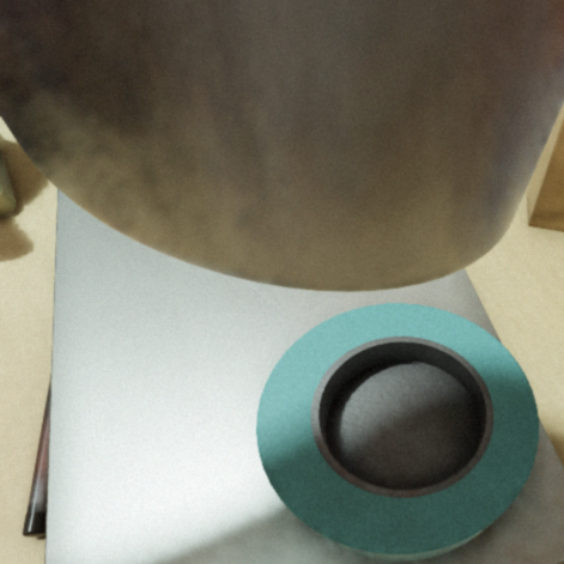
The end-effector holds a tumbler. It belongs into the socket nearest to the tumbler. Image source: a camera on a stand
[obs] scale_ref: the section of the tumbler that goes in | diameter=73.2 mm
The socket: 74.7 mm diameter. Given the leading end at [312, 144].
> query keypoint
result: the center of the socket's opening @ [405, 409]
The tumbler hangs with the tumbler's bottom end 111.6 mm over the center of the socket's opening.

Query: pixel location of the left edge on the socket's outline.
[318, 415]
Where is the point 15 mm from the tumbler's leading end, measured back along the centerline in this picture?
[306, 23]
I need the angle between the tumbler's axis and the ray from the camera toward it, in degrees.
63 degrees
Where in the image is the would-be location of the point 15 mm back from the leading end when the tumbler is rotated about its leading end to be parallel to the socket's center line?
[288, 22]
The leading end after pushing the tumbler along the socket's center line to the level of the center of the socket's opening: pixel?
[368, 424]
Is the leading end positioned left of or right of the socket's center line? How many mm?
left, 16.8 mm
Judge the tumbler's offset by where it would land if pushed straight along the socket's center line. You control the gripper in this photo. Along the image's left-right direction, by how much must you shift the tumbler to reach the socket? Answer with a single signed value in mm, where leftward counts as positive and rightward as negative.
-16.8 mm
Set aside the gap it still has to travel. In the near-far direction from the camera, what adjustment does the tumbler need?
Move it farther from the camera.
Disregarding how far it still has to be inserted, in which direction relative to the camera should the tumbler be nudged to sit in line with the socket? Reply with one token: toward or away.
away
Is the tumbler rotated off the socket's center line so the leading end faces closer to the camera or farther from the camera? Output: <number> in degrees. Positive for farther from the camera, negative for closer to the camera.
-3
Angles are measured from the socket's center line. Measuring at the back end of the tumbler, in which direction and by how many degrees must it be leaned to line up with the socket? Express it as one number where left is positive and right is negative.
+8°
